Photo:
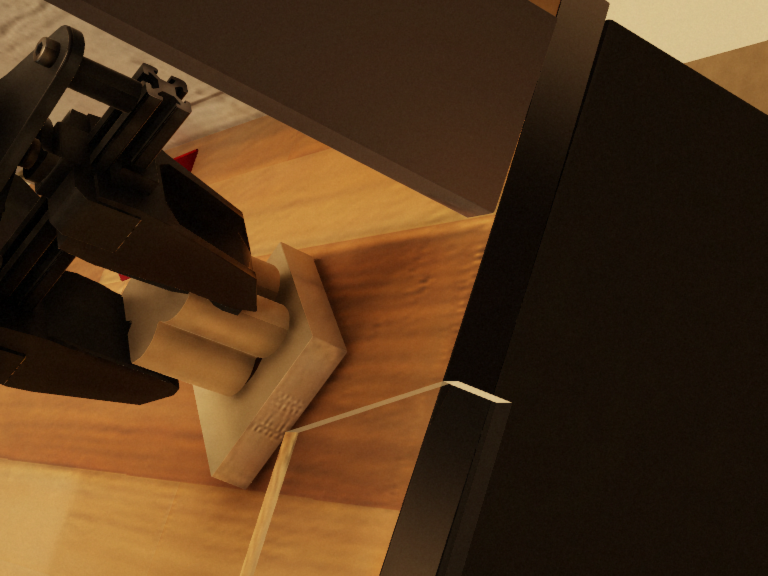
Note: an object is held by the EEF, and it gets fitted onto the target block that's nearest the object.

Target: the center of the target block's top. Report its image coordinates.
[246, 355]

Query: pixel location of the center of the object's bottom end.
[251, 330]

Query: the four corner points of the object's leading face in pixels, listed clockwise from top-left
[276, 256], [293, 332], [226, 406], [212, 329]

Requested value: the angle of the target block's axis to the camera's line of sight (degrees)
67 deg

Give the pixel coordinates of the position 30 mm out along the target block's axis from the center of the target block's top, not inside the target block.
[132, 306]

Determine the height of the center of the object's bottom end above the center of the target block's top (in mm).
2 mm

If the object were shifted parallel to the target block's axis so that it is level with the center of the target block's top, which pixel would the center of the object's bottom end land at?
[259, 334]

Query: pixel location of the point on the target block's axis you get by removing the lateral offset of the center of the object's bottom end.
[238, 352]

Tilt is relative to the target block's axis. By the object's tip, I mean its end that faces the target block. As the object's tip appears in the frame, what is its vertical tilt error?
Tip tilted up

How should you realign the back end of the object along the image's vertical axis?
Tilt it up

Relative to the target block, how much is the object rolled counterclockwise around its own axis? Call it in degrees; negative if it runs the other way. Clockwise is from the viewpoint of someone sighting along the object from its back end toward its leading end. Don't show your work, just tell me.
-11

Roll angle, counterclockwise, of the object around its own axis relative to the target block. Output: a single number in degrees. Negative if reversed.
-11

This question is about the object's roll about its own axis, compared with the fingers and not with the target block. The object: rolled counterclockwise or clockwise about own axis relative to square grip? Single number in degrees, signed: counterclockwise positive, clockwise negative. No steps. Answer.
1

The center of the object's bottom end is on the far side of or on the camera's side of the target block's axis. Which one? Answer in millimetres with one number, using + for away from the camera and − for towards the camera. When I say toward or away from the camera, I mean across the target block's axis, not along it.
-2

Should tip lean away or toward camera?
toward

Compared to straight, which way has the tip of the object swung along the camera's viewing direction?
Away from the camera
